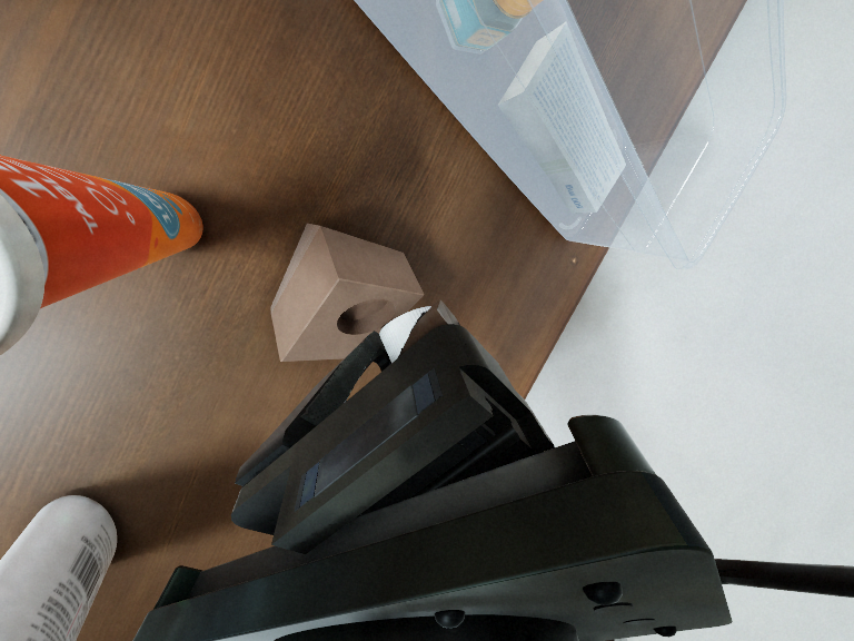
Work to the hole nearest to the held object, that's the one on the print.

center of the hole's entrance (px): (367, 318)
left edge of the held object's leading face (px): (379, 335)
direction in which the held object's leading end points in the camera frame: [-0.42, -0.87, 0.27]

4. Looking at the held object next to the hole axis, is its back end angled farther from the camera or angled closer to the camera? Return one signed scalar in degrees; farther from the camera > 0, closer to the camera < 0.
9.5

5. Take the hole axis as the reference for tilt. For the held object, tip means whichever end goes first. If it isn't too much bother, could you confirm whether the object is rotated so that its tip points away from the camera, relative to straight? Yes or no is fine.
No
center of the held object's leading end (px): (408, 322)
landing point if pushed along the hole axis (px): (397, 298)

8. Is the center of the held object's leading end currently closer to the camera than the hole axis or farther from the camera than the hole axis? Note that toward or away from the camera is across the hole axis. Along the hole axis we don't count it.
closer
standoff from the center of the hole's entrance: 15 mm
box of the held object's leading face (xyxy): [379, 306, 437, 337]
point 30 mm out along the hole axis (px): (386, 369)
